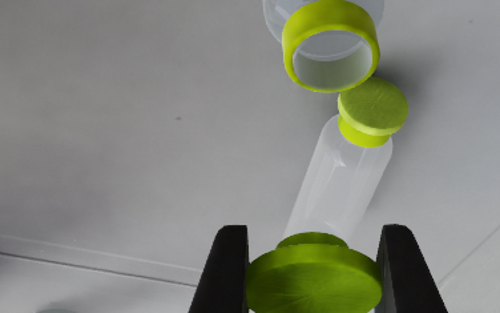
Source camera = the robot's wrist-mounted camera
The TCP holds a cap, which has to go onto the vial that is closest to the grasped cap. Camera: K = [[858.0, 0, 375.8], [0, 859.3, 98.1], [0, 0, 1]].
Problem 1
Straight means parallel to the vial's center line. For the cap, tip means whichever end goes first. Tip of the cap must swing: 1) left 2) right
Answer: 1
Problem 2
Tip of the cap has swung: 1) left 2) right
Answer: 2
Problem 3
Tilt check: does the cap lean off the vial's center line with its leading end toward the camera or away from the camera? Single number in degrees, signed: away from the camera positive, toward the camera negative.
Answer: -4
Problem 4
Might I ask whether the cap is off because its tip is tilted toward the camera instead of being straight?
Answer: Yes
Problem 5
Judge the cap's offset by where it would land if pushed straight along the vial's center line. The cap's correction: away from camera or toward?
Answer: Toward the camera.
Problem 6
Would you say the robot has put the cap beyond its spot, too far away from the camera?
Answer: Yes
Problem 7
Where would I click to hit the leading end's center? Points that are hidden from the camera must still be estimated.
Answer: [312, 249]
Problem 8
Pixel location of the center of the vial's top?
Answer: [332, 61]
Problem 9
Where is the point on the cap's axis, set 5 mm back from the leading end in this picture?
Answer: [312, 285]
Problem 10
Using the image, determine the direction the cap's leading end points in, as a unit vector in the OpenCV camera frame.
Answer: [-0.05, -0.78, 0.62]
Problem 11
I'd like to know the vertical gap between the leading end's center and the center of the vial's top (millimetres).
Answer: 28.5 mm
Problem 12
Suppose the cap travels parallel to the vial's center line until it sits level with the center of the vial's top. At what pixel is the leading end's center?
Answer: [294, 88]
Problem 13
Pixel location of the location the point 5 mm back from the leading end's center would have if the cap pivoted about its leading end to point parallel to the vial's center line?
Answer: [316, 283]
